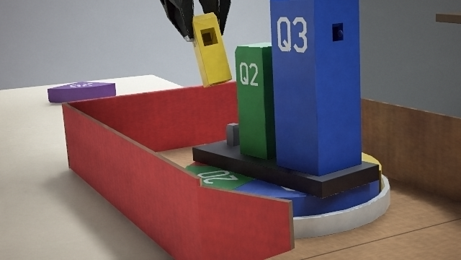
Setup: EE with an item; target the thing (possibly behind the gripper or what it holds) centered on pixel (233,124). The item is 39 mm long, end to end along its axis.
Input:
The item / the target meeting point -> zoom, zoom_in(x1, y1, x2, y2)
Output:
zoom_in(130, 30, 280, 180)
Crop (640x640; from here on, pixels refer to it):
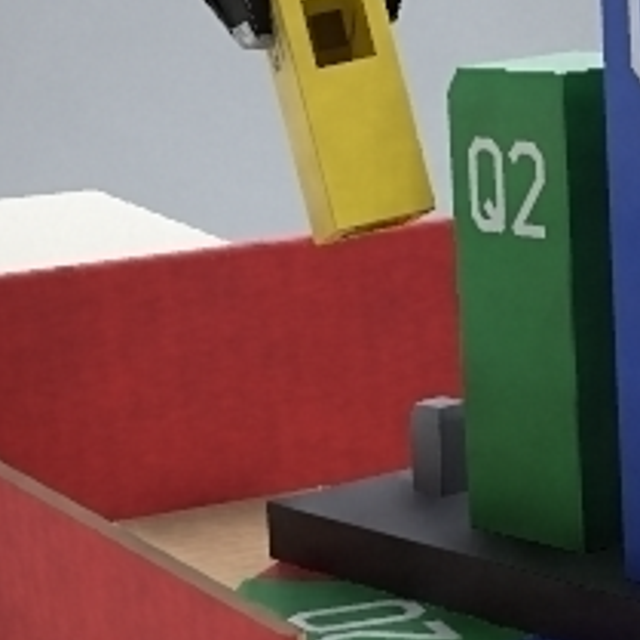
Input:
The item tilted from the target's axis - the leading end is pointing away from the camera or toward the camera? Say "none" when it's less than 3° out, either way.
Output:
Toward
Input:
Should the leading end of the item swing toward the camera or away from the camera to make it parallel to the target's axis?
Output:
Away
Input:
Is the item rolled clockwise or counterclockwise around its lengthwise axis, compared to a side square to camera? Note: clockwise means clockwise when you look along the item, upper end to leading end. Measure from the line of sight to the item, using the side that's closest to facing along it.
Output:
Counterclockwise
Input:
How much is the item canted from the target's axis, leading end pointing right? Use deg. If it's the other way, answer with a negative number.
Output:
11
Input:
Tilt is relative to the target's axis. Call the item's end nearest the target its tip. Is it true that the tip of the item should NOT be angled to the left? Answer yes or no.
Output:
no
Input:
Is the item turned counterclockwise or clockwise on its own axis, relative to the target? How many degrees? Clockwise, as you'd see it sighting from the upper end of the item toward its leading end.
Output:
22° clockwise
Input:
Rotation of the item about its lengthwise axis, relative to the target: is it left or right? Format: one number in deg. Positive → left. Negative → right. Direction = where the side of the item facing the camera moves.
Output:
22
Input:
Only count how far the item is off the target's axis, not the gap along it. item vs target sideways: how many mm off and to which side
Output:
7.3 mm, left
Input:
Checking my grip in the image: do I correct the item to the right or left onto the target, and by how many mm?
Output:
Right, 7.3 mm
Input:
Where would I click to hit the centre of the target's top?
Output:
(440, 401)
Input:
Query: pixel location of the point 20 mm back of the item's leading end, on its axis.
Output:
(338, 80)
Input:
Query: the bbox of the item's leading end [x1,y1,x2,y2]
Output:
[315, 208, 437, 246]
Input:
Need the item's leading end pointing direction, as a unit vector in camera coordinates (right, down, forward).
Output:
[0.25, 0.97, -0.01]
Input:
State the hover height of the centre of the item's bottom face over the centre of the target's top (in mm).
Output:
23.8
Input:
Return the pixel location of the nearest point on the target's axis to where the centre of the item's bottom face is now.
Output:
(430, 224)
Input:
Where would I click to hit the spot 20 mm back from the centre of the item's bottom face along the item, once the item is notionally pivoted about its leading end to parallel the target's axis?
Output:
(366, 75)
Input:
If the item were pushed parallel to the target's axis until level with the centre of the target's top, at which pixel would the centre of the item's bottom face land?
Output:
(386, 405)
